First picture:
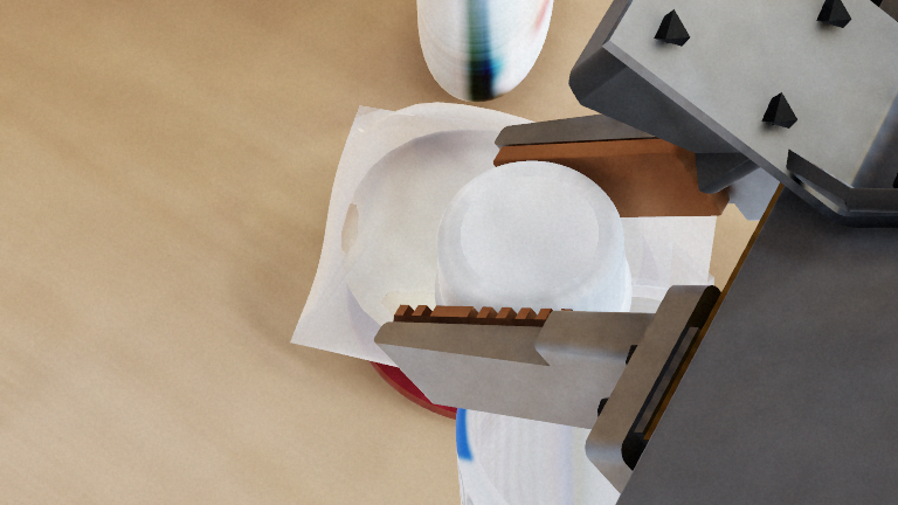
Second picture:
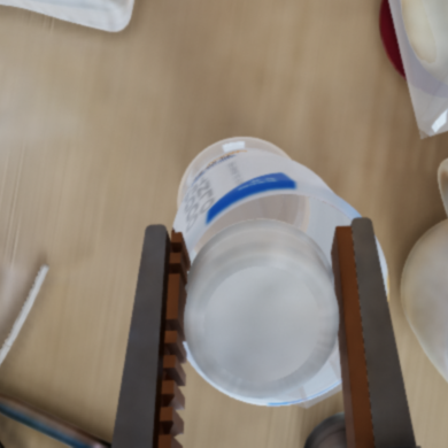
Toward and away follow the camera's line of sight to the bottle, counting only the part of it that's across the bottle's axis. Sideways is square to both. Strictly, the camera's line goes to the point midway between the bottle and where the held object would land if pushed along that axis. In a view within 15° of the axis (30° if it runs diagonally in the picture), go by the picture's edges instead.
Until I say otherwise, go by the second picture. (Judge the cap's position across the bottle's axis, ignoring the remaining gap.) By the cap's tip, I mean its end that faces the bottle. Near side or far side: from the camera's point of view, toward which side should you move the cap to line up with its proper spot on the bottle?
Far side

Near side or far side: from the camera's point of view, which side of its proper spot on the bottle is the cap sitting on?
Near side

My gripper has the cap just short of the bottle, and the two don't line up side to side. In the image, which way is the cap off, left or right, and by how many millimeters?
Left, 4.3 mm

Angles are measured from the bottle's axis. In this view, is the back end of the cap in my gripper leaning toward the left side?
Yes
